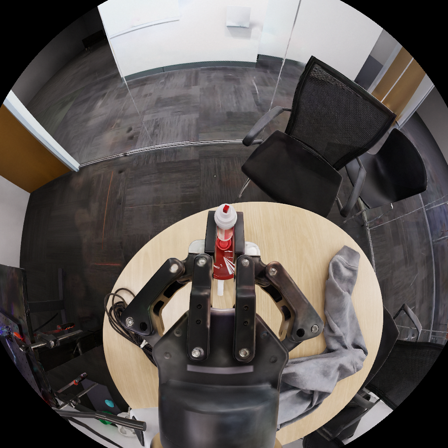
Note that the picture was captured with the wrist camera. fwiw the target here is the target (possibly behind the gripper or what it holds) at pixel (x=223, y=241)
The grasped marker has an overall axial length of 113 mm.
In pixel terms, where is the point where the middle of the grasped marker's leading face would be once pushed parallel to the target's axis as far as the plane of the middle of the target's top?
(224, 234)
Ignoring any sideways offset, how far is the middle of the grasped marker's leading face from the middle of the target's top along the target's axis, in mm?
Hard to tell from nearly end-on: roughly 0 to 6 mm. A side view would help.
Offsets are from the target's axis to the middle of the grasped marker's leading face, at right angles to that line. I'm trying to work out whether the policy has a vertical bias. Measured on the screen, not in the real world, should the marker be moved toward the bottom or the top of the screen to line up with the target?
Bottom
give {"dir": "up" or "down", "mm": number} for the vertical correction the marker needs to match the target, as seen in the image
{"dir": "down", "mm": 9.1}
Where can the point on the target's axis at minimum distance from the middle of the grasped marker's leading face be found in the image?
(223, 241)
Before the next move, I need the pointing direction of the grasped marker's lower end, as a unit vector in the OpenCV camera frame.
[0.00, 0.20, 0.98]
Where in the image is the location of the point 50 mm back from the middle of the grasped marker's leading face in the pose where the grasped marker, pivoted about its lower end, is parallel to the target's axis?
(225, 222)
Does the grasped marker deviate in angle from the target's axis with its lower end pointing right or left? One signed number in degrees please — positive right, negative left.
1
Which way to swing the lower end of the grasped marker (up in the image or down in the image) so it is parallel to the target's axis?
down
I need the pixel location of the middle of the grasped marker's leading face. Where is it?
(224, 233)
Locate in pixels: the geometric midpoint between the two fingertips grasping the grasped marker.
(225, 217)
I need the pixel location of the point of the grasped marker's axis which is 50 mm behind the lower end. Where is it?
(225, 226)
